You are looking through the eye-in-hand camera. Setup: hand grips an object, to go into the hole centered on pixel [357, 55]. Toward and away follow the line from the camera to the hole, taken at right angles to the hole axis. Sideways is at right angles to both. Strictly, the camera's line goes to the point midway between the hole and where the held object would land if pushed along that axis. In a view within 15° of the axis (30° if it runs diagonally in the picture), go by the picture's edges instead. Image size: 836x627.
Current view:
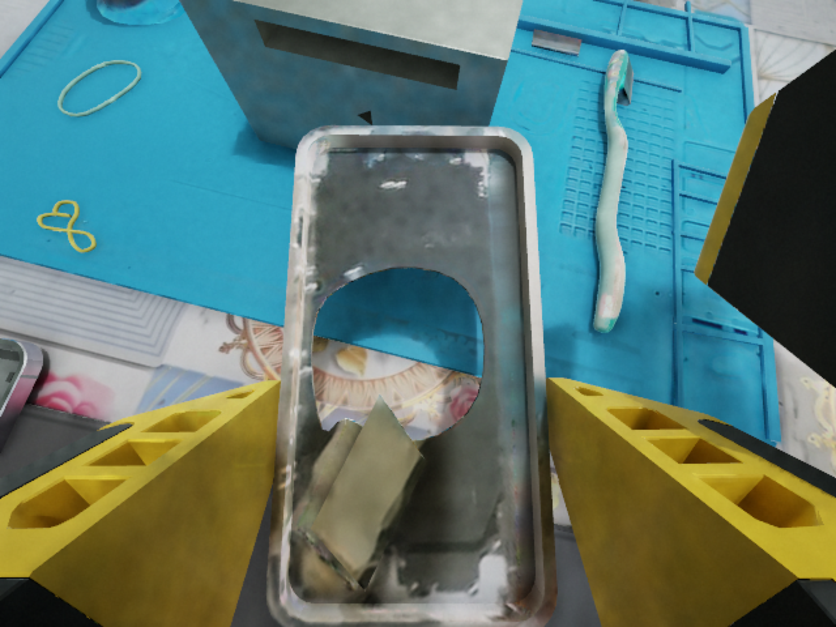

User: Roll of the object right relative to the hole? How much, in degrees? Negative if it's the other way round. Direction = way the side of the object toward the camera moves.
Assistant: 0

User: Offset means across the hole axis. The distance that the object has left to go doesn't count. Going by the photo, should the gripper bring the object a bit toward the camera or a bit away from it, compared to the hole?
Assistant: A bit away from the camera, 13.9 mm.

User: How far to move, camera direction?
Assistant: 13.9 mm away from the camera.

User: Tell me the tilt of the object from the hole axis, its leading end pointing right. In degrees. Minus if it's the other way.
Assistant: -16

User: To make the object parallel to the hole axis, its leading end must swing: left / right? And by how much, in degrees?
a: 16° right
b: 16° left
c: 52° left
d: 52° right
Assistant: a

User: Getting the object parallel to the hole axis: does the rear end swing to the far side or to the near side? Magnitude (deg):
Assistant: 1° to the near side
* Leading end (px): (414, 134)
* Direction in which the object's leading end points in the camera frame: [0.00, -0.99, 0.15]
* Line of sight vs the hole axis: 41°
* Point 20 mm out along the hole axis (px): (341, 92)
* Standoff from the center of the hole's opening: 32.3 mm
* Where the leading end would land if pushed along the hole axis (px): (436, 69)
